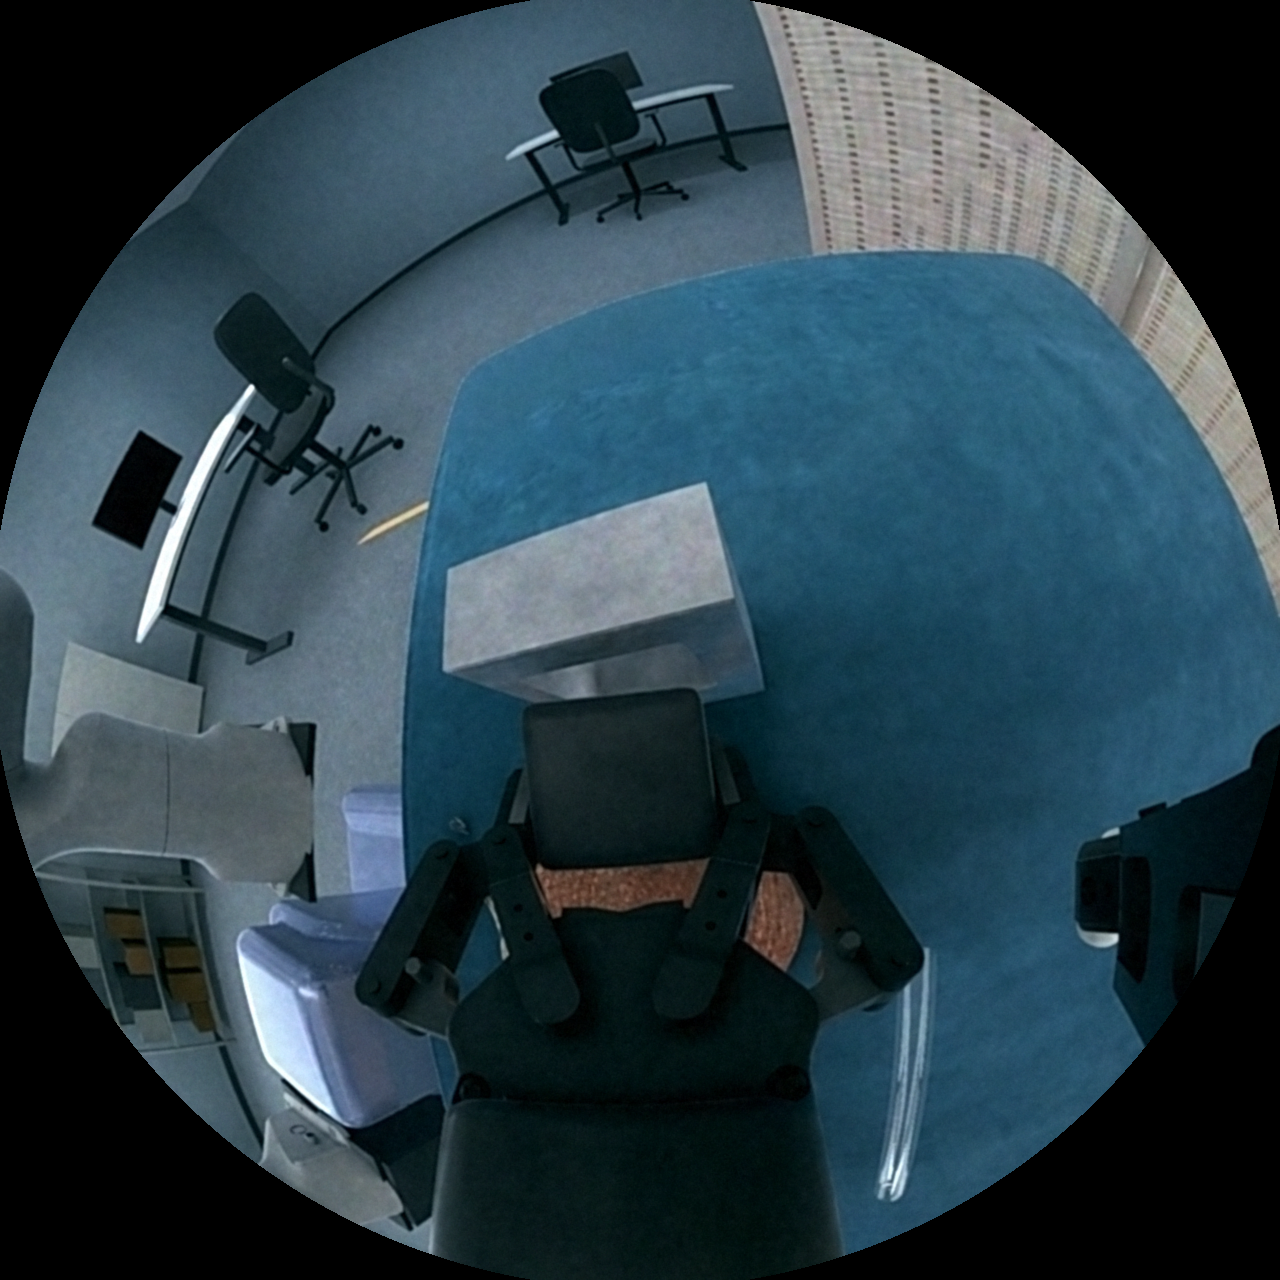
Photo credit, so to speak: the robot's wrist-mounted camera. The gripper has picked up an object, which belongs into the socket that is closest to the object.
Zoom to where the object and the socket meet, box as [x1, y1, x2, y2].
[440, 580, 820, 960]
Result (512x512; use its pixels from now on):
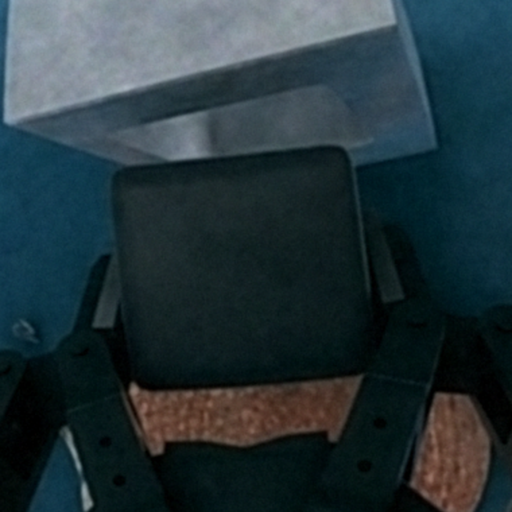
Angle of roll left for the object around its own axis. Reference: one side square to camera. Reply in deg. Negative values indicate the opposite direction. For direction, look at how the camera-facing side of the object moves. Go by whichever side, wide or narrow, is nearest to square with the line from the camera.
+5
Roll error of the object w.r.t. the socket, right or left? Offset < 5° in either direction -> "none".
Right
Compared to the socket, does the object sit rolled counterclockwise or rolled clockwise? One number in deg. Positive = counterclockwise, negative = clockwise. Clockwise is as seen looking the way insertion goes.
-16
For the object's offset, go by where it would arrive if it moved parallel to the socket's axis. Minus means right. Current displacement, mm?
5 mm
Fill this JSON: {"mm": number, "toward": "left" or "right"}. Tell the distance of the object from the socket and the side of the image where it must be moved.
{"mm": 5, "toward": "right"}
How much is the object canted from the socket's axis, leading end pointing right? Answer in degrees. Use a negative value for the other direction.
-1
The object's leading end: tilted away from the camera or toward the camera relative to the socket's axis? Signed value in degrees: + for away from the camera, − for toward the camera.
-6
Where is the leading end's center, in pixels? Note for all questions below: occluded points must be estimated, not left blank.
(237, 164)
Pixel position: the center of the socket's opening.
(254, 140)
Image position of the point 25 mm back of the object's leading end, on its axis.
(249, 253)
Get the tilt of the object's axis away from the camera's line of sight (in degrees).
83
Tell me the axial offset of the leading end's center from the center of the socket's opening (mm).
6
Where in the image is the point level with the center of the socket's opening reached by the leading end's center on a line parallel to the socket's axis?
(235, 142)
